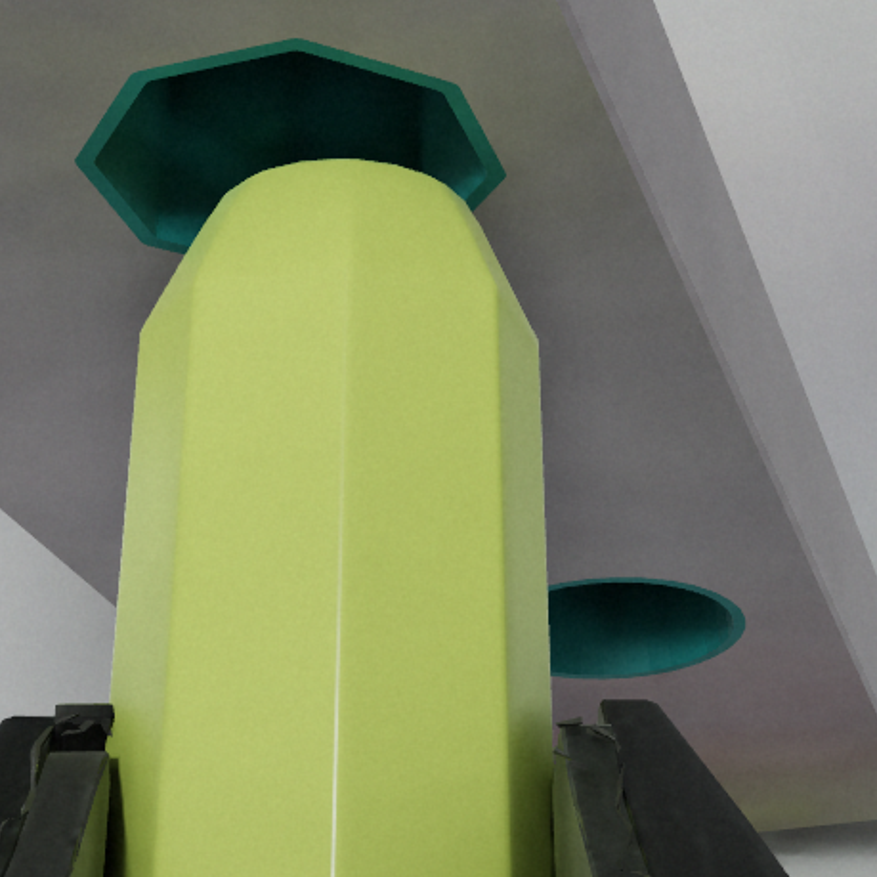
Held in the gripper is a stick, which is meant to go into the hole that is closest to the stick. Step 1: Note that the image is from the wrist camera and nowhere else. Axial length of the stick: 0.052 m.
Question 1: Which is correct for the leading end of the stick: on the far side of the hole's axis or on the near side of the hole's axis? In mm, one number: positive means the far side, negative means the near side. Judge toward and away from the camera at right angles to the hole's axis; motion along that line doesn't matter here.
0.4

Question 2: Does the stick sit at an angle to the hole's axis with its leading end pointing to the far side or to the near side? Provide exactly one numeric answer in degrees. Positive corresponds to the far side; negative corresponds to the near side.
-7

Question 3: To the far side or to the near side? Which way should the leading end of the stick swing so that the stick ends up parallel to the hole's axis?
far side

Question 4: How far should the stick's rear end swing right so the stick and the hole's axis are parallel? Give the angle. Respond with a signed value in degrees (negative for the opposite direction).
0
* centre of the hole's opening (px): [292, 168]
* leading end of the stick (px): [343, 211]
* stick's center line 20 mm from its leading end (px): [334, 605]
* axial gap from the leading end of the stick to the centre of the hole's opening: 2.3 mm
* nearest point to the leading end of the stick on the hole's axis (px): [290, 205]
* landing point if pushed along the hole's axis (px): [344, 174]
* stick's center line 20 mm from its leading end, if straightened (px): [336, 587]
